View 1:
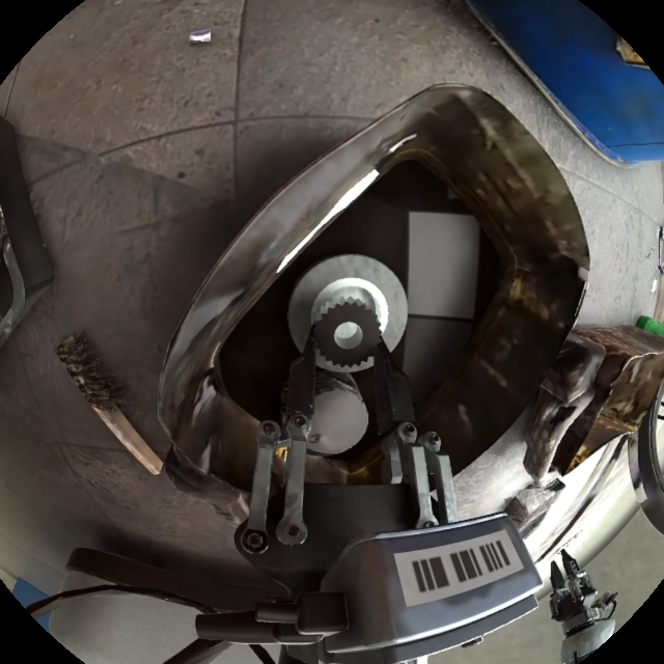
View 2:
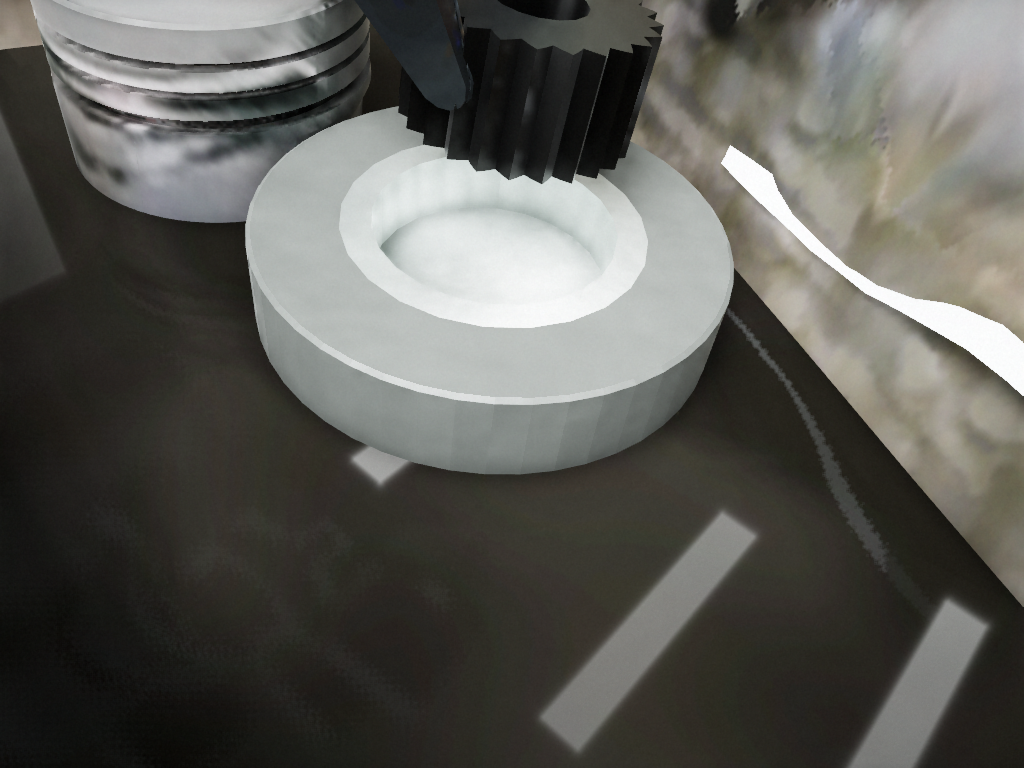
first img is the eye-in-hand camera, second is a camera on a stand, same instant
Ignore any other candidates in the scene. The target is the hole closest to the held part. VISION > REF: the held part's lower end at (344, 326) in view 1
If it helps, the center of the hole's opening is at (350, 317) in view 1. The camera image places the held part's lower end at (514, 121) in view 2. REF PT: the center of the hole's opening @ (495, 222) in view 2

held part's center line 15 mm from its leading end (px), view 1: (347, 333)
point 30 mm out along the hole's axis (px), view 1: (361, 331)
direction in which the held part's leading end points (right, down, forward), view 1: [-0.06, -0.27, 0.96]
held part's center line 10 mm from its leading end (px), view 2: (526, 64)
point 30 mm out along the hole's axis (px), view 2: (514, 60)
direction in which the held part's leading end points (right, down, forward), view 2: [-0.19, 0.72, 0.67]
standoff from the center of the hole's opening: 16 mm
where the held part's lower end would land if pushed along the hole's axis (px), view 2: (504, 199)
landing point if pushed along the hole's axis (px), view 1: (340, 319)
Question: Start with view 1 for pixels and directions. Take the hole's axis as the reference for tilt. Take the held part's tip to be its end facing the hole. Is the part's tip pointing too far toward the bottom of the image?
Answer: Yes
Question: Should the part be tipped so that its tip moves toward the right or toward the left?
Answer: Its tip should move toward the left.
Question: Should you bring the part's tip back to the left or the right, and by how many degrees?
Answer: The left, 5°
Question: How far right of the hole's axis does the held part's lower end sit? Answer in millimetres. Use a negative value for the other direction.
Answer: -7
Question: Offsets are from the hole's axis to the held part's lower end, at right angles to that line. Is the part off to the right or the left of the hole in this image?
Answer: The left
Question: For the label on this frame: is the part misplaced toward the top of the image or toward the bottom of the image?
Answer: Bottom
